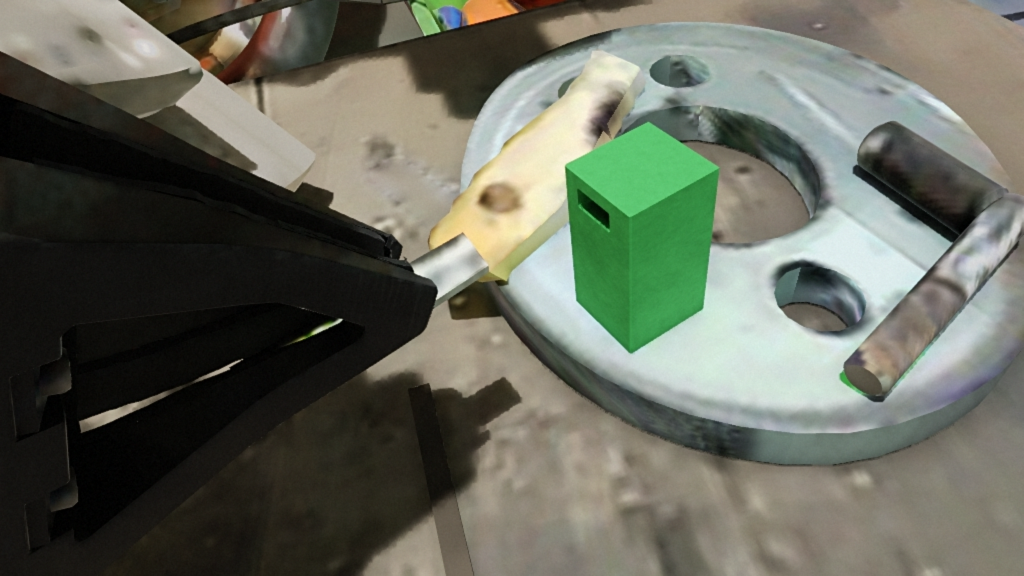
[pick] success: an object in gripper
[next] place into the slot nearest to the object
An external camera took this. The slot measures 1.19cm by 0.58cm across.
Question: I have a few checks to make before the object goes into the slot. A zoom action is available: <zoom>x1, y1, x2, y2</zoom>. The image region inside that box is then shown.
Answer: <zoom>370, 70, 610, 310</zoom>
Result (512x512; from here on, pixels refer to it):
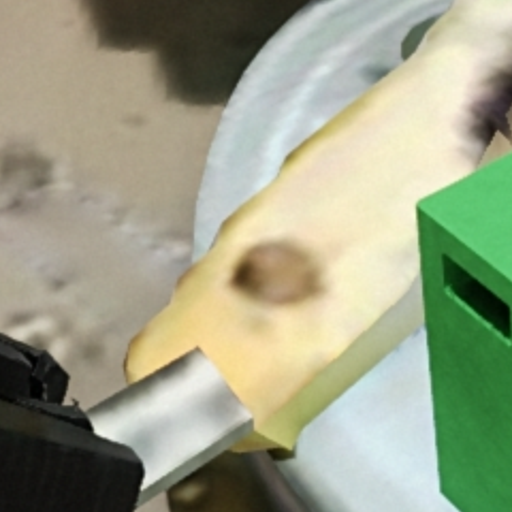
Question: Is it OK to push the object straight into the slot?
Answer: No. Tilt the object's tail end 3.9° toward the top of the picture and 4.5° nearer to the camera, pivoting on its leading end. Roll it 19.8° anticlockwise, as seen from its tail end. Move the object 4.0 mm toward the bottom of the picture and 5.0 mm further from the camera. Then slide it straight in.
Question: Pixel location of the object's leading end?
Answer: (226, 387)
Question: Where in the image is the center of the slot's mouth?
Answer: (476, 299)
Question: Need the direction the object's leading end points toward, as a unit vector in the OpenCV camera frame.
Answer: [0.82, -0.53, 0.21]
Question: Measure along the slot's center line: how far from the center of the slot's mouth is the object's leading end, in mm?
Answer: 30.3 mm
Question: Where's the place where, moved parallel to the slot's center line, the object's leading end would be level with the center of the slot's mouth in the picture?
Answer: (477, 255)
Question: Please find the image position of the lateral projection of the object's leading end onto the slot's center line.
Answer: (234, 429)
